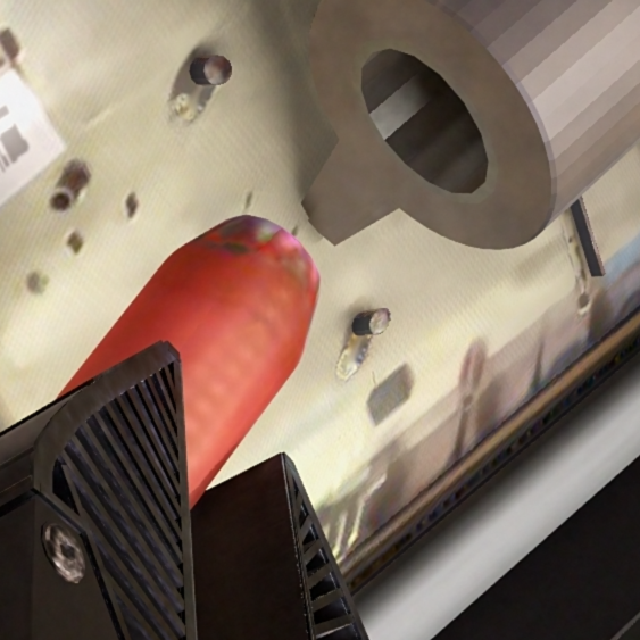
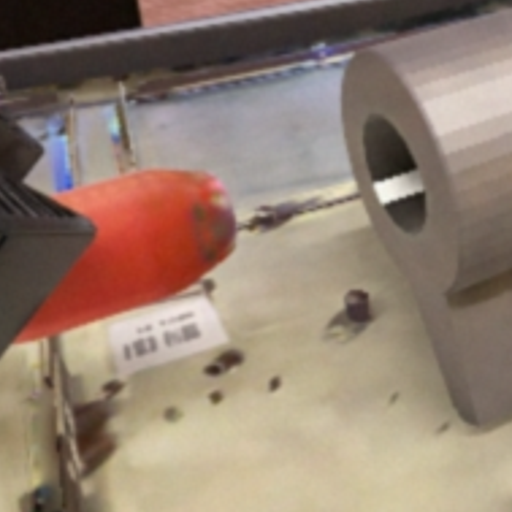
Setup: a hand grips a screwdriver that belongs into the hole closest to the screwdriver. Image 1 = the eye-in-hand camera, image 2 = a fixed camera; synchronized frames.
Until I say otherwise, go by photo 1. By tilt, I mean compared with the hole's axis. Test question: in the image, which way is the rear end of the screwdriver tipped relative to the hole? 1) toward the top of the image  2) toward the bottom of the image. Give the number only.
2

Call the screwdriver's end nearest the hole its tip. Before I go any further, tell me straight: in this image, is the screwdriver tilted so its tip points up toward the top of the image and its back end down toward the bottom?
Yes

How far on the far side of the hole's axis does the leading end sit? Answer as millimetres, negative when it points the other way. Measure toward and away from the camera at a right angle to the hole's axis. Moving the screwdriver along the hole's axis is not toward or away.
-4

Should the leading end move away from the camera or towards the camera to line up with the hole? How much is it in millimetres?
Away, 4 mm

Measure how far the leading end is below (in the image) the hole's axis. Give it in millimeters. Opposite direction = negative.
0
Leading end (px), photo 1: x=282, y=244
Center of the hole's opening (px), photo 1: x=422, y=124
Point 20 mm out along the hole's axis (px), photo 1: x=327, y=206
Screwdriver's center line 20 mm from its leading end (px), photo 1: x=197, y=354
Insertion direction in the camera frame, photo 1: [0.73, -0.65, 0.21]
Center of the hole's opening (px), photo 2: x=393, y=175
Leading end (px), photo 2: x=224, y=206
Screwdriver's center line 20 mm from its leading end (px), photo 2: x=114, y=244
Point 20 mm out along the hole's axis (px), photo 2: x=288, y=208
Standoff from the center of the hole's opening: 31 mm
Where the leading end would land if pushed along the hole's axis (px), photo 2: x=387, y=156
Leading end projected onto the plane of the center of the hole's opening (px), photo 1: x=432, y=114
